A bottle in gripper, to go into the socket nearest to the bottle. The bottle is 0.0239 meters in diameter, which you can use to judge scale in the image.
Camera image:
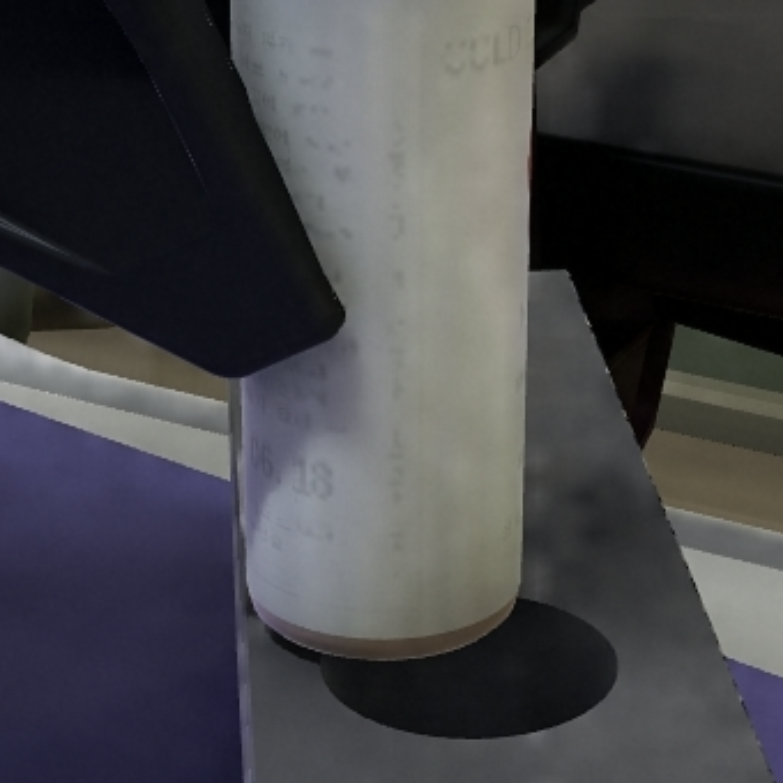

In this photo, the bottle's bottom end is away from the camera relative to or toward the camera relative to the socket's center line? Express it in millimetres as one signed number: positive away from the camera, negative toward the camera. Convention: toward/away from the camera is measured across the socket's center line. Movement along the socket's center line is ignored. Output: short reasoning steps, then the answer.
Bottom at (383, 602), socket at (469, 662)
Gap along the axis ≈ 0.7 mm
Pushed straight in, it lands at (383, 610)
Its miss has a component of 51.9 px away from the camera
Scale that way ≈ 5.58 px/mm
Offset = 51.9 / 5.58 = 9.3 mm
Final answer: 9.3

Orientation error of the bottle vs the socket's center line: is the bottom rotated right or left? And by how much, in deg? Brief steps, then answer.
Bottom at (383, 602)
50 mm back along its center line: (383, 42)
If it were straight, that would be at (379, 42)
The difference has a component of 4.1 px right
At about 12.66 px/mm, that's 4.1 / 12.66 = 0.3 mm
Its tail end leans asin(0.3 / 50) = 0° that way
Final answer: 0°

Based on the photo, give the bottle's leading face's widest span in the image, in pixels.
266 px

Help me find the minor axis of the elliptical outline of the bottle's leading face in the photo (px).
124 px

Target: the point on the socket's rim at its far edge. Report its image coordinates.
(466, 592)

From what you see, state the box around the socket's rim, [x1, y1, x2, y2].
[321, 593, 618, 738]

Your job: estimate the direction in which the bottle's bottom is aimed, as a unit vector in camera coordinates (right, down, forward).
[0.00, 0.90, 0.43]

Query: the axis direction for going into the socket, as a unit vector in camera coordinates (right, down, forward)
[0.00, 0.90, 0.43]
